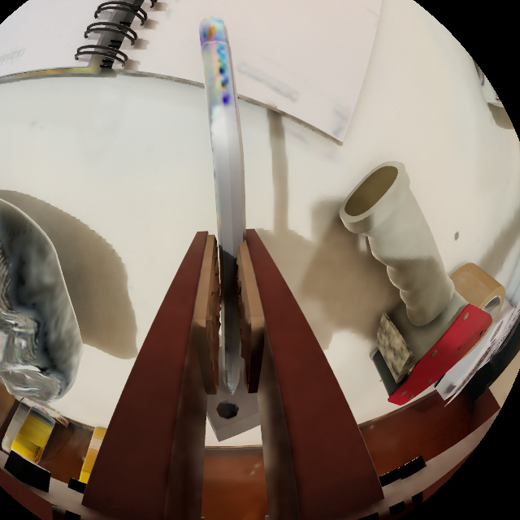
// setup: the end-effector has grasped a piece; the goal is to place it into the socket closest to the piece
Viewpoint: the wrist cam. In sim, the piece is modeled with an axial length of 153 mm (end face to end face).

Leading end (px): (232, 394)
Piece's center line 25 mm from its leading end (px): (231, 369)
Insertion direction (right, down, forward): [0.06, 0.89, 0.45]
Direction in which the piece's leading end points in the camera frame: [0.05, 0.90, 0.44]
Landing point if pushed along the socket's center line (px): (232, 395)
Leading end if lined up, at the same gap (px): (227, 408)
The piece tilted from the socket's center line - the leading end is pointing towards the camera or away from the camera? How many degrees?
0.4 degrees towards
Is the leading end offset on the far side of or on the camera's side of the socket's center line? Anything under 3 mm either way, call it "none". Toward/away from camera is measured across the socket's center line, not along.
Far side
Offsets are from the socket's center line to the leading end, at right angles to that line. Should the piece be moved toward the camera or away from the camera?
toward the camera
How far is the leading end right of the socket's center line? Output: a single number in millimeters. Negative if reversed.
3
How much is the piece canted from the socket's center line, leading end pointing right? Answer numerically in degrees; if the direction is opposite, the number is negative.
-0.3
